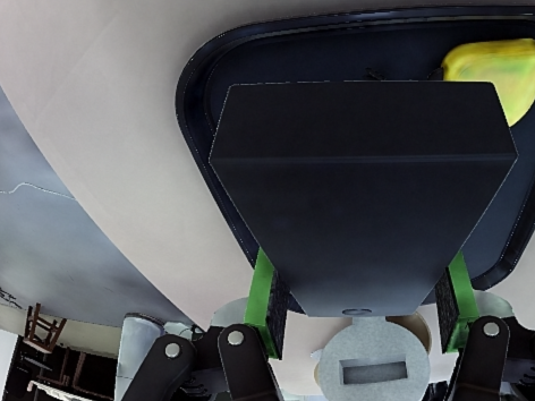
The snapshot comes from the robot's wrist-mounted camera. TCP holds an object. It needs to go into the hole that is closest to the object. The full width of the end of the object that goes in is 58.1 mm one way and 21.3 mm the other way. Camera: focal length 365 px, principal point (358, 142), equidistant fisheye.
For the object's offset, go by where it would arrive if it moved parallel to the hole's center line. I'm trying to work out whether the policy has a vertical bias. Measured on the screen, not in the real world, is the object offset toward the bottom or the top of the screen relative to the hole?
Top
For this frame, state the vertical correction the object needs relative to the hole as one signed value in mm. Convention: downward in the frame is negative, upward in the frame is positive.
-6.7 mm
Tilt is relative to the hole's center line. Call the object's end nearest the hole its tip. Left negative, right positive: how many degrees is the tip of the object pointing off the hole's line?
-4.6°
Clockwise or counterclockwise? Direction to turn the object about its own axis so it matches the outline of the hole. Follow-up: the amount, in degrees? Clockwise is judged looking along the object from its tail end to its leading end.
counterclockwise, 3.8°
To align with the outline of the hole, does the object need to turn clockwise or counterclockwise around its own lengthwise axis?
counterclockwise
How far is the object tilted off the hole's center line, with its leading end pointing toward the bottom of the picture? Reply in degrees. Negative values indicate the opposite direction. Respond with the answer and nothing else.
-11.3
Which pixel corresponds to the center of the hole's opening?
(373, 369)
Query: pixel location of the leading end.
(360, 299)
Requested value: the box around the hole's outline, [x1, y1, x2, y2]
[338, 353, 410, 385]
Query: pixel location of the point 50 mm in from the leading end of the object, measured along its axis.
(360, 274)
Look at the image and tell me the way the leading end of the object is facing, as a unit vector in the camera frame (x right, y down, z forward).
[0.00, 0.61, 0.79]
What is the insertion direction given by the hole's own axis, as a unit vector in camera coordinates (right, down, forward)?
[0.09, 0.75, 0.66]
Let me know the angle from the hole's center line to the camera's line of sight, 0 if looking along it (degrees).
13.2°
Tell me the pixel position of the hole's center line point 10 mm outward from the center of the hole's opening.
(373, 367)
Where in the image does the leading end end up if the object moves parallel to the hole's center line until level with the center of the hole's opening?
(373, 363)
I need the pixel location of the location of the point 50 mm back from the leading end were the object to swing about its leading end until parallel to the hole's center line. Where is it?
(350, 254)
